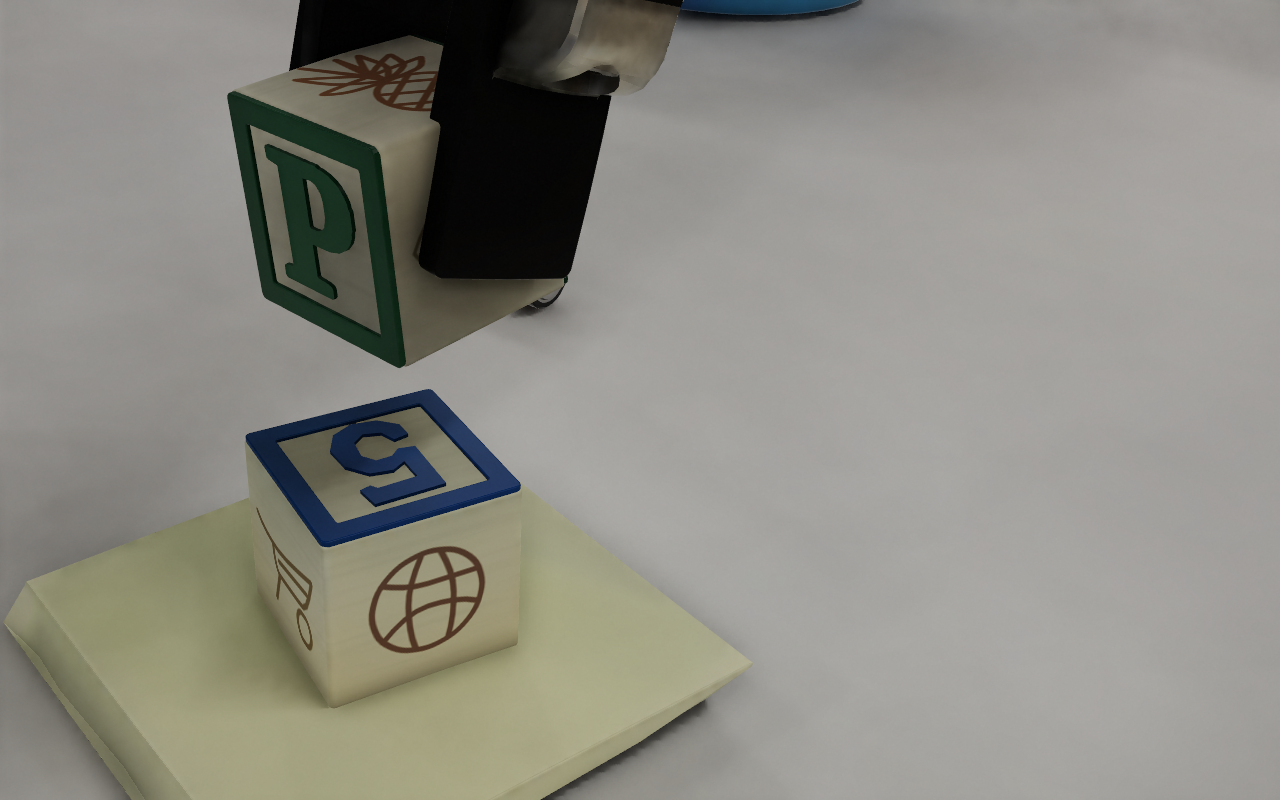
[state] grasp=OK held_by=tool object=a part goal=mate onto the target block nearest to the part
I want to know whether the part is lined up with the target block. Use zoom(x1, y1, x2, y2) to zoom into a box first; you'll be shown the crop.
zoom(170, 0, 920, 750)
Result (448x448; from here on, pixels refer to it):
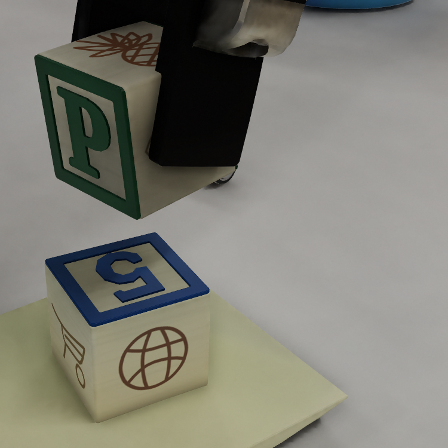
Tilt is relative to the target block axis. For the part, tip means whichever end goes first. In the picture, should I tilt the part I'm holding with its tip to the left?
Yes
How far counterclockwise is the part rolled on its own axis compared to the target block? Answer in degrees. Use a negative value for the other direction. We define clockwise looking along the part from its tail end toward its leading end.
+15
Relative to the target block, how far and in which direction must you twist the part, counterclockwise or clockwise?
Twist it 15° clockwise.
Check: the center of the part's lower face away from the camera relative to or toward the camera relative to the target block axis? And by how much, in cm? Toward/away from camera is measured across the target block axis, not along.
away, 0.6 cm
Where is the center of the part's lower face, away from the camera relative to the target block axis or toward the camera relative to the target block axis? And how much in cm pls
away, 0.6 cm
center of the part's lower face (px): (147, 174)
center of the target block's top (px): (125, 274)
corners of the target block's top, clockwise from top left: (42, 259), (155, 230), (211, 289), (90, 325)
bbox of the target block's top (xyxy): [42, 230, 211, 325]
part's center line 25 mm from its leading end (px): (135, 70)
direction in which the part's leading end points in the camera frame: [0.02, 0.84, 0.54]
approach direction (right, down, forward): [-0.06, 0.85, 0.52]
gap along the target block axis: 2.3 cm
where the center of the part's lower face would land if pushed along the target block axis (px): (148, 259)
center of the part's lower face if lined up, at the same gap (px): (123, 186)
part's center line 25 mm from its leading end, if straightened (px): (145, 69)
